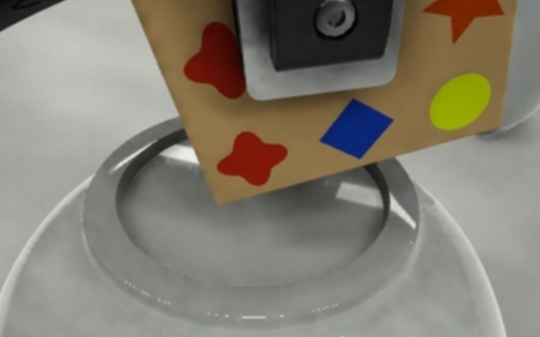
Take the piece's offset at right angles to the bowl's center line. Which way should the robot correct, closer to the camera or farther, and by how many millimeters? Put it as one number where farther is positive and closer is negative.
-10.8 mm

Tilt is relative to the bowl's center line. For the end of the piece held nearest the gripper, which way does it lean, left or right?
left

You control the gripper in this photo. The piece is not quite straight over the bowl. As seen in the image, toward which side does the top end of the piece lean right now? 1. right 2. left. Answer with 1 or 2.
2

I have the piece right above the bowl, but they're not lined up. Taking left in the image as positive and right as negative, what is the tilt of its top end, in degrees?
13°

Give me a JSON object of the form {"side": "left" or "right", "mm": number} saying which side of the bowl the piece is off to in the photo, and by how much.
{"side": "right", "mm": 14.0}

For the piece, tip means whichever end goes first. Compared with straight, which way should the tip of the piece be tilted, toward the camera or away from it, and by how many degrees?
Toward the camera, 6°

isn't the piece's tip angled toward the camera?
no

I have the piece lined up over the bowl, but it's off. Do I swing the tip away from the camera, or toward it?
Toward the camera.
